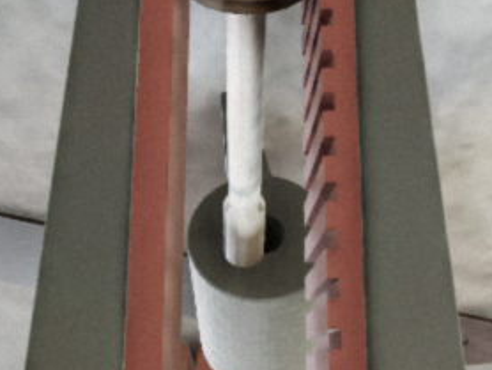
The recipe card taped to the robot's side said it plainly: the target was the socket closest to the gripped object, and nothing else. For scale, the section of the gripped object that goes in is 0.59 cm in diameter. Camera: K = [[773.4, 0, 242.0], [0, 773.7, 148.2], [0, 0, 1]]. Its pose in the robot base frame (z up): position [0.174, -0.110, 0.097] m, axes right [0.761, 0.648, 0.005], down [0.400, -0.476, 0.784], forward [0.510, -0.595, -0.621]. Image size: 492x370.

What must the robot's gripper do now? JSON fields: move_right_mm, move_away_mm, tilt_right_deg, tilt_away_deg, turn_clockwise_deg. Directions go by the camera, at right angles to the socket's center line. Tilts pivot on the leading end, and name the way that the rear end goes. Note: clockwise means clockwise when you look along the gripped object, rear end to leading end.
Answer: {"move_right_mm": 2.6, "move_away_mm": 4.3, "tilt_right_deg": -1, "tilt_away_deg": -7, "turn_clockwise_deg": 0}
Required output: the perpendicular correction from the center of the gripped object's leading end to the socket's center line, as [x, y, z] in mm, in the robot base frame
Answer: [1.9, 1.7, -4.3]
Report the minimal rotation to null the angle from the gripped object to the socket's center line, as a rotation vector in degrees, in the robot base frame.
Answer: [5, 5, 1]
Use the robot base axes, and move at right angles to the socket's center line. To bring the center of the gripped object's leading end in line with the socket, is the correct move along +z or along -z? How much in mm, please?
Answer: -z, 4.3 mm
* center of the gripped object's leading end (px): (243, 251)
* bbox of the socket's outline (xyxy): [236, 213, 284, 254]
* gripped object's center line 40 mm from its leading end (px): (246, 39)
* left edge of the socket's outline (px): (236, 234)
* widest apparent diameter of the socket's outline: 49 px
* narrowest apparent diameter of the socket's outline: 40 px
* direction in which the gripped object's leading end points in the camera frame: [0.00, 0.72, 0.70]
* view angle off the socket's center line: 32°
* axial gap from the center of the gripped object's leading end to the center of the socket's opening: 1.6 mm
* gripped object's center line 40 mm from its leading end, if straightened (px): (237, 68)
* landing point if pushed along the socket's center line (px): (244, 257)
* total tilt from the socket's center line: 7°
